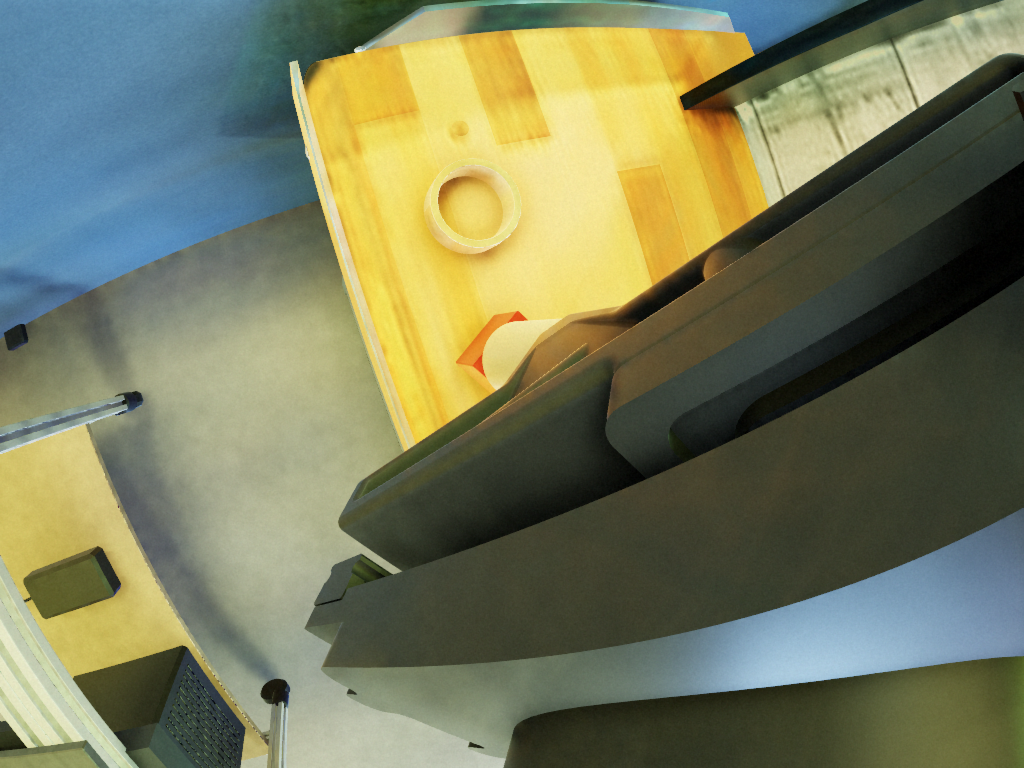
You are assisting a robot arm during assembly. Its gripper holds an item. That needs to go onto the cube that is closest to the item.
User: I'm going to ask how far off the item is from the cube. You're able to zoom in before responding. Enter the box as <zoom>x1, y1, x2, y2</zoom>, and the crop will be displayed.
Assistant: <zoom>390, 210, 620, 440</zoom>
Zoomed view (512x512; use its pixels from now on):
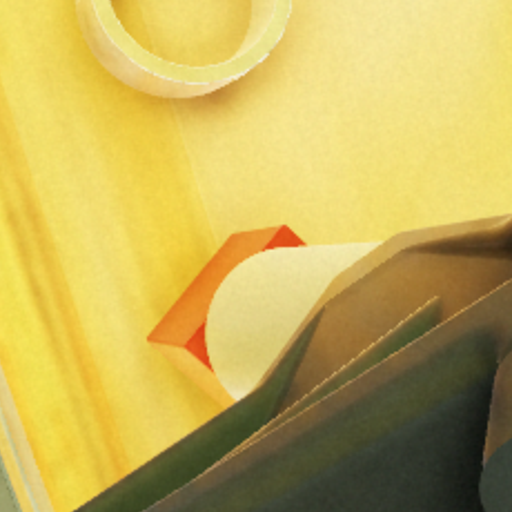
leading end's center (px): (285, 332)
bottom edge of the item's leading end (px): (277, 416)
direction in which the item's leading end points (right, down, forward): [-0.34, -0.09, 0.94]
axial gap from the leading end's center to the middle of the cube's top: 2.2 mm
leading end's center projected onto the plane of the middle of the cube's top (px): (280, 332)

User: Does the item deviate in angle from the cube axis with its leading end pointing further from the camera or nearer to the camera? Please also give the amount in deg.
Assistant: 0°

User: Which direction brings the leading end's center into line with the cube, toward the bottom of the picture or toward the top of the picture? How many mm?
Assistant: 0.8 mm down

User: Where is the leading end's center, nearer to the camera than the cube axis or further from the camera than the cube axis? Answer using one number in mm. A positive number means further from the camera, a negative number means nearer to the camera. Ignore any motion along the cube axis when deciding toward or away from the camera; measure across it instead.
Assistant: -2.9

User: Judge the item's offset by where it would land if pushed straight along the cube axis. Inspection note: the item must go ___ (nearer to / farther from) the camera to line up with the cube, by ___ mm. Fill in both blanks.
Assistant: Farther from, 2.9 mm

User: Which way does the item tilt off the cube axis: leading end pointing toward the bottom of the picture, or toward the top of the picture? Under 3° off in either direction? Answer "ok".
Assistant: ok
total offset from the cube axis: 3.0 mm
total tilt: 1°
